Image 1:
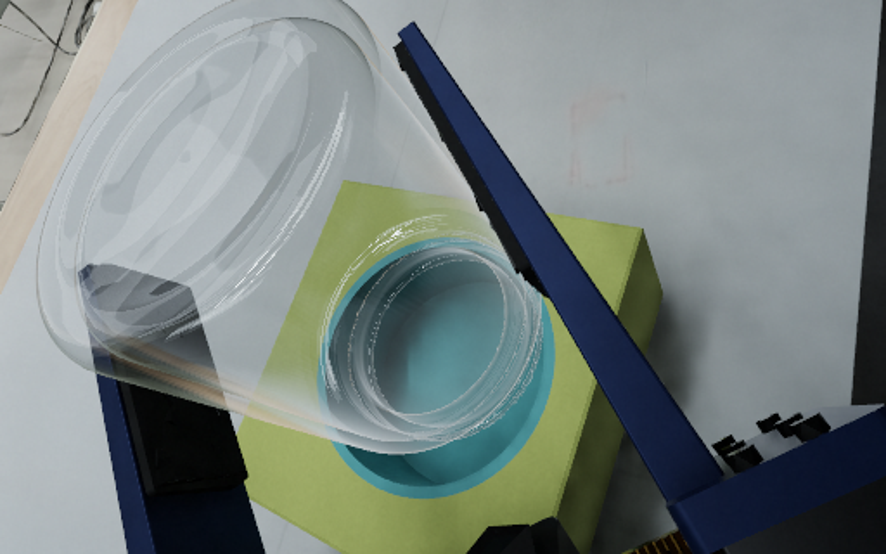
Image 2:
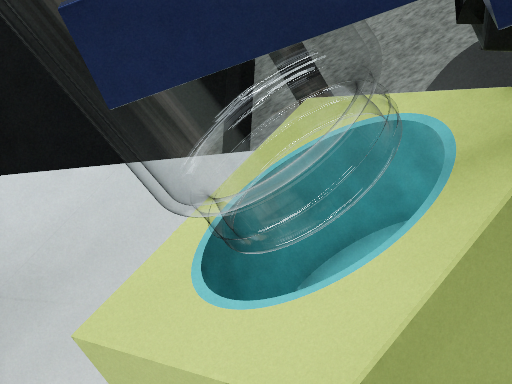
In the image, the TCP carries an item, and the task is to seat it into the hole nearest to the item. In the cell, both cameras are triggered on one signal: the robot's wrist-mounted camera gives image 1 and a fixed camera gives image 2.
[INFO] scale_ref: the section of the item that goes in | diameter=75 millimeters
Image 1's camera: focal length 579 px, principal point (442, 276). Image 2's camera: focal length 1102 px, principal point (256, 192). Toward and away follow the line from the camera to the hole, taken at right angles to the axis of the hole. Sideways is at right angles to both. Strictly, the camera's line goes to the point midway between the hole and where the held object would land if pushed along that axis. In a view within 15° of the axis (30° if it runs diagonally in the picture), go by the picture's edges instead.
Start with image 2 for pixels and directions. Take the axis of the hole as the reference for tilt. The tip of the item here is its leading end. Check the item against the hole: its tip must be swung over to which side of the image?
Left
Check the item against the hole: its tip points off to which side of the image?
Right
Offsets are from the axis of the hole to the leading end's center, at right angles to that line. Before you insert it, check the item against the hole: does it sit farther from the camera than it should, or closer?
Farther
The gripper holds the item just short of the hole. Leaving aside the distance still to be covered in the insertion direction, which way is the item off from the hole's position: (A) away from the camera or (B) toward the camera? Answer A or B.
A
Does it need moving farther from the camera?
No.
